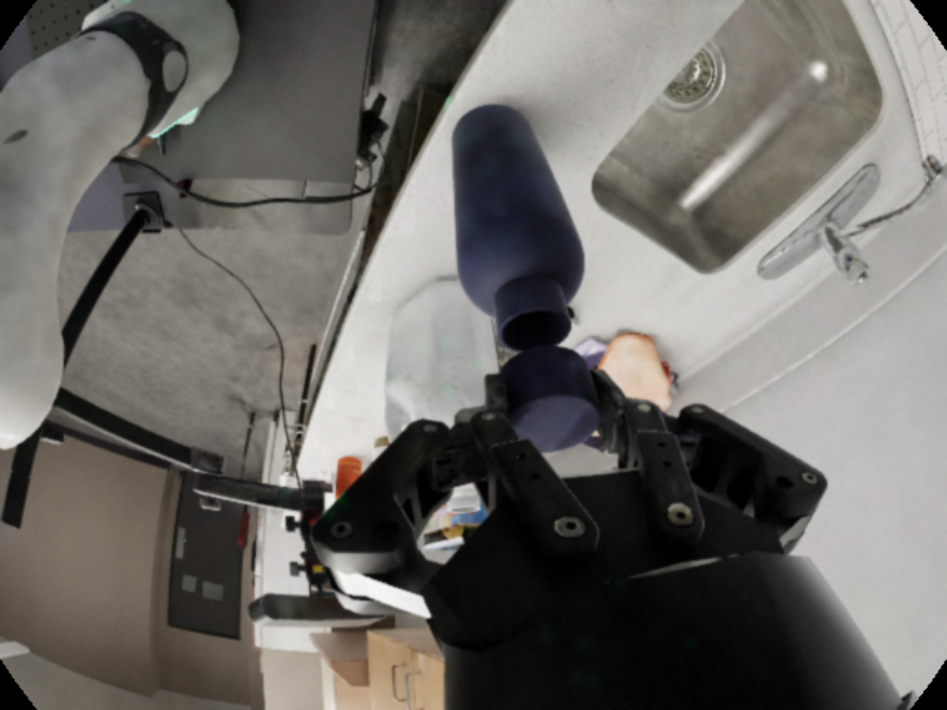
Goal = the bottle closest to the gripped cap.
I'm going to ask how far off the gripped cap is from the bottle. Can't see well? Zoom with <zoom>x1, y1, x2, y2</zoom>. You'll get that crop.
<zoom>410, 240, 640, 470</zoom>
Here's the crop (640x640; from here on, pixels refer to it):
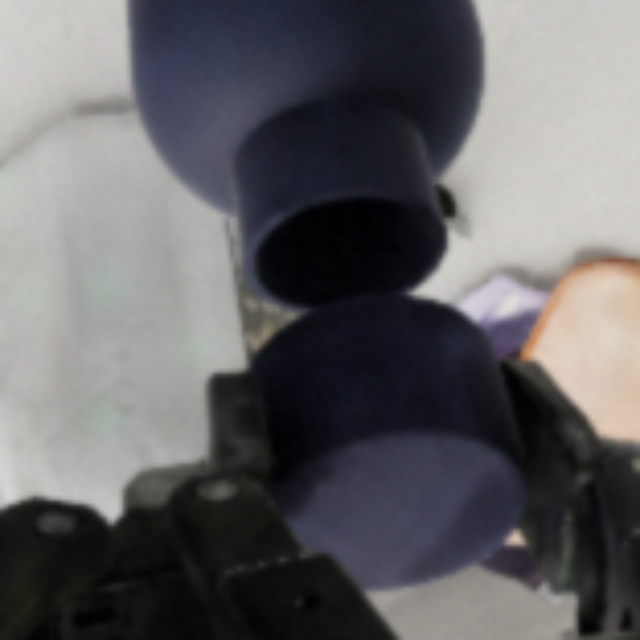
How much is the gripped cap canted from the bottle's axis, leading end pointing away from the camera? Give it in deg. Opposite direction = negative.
+12
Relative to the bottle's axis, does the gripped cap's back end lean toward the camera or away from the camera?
Toward
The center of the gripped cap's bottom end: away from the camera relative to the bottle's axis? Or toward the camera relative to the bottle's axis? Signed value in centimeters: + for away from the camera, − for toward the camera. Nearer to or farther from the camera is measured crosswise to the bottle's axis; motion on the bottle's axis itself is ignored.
+0.16
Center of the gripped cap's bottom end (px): [370, 384]
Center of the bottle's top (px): [346, 257]
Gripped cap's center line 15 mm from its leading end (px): [382, 456]
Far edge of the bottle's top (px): [356, 313]
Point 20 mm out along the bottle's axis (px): [363, 354]
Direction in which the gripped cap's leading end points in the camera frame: [-0.02, -0.71, 0.71]
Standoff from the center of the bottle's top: 2.49 cm
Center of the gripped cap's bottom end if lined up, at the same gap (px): [368, 379]
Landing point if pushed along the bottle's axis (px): [347, 262]
